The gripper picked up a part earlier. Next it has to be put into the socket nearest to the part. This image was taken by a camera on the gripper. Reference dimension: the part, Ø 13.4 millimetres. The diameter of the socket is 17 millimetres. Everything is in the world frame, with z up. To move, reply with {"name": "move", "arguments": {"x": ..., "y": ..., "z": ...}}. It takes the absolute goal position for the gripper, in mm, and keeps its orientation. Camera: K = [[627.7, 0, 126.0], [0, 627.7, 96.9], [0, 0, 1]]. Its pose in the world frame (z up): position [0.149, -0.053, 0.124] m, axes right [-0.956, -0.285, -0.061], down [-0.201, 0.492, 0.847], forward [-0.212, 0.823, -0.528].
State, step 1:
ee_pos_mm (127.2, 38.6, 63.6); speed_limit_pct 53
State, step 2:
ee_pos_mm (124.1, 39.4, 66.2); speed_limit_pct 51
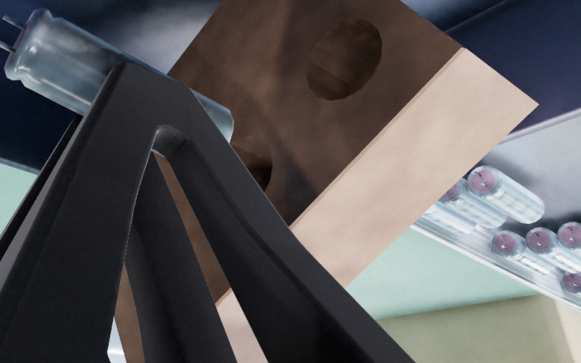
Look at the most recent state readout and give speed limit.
51%
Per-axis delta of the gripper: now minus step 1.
(-3.1, 0.8, 2.6)
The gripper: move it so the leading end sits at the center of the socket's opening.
{"name": "move", "arguments": {"x": 111.8, "y": 53.7, "z": 64.3}}
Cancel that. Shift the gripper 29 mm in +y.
{"name": "move", "arguments": {"x": 124.1, "y": 68.4, "z": 66.2}}
